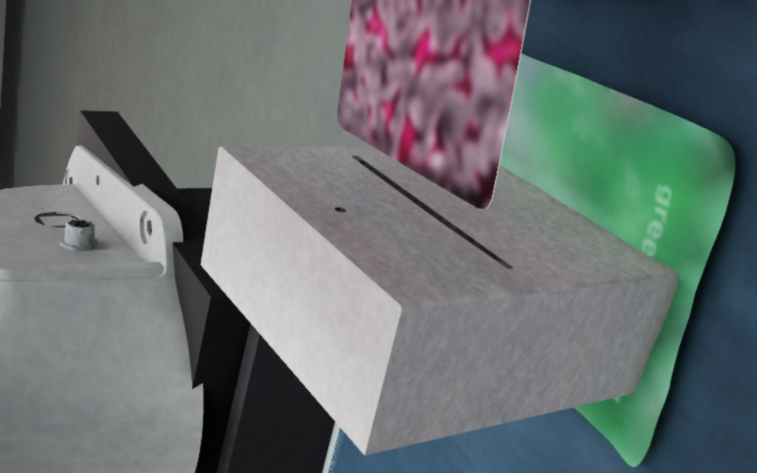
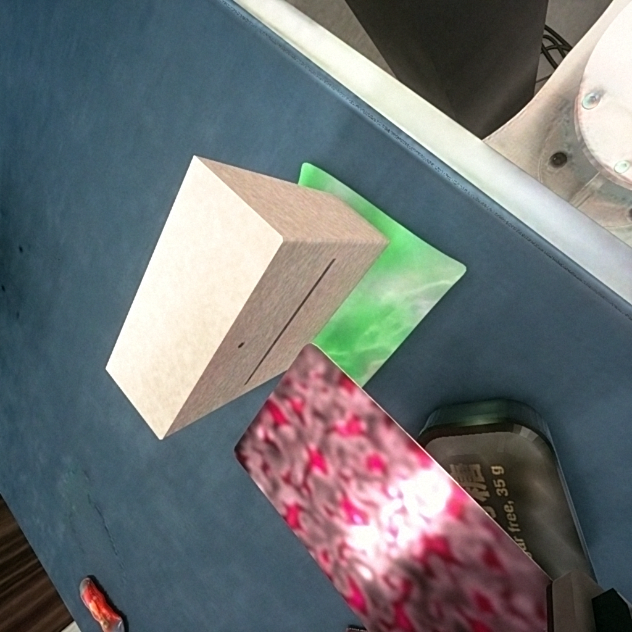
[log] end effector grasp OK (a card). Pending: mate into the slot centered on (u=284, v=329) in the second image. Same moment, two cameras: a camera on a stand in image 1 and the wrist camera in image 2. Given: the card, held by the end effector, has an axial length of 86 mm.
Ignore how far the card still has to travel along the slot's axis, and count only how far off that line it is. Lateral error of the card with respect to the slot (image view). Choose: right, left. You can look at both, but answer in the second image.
Left

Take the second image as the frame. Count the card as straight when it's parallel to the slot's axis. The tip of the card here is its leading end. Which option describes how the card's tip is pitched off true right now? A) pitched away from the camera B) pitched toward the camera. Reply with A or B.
A

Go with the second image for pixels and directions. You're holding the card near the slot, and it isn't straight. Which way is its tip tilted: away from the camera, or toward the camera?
away

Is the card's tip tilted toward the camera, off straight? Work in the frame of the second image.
No.

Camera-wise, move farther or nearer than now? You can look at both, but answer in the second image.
Farther

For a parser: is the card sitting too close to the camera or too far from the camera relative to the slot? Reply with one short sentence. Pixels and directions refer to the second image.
It is too close to the camera.

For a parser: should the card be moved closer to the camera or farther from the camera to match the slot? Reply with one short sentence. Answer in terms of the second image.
It should be moved farther from the camera.
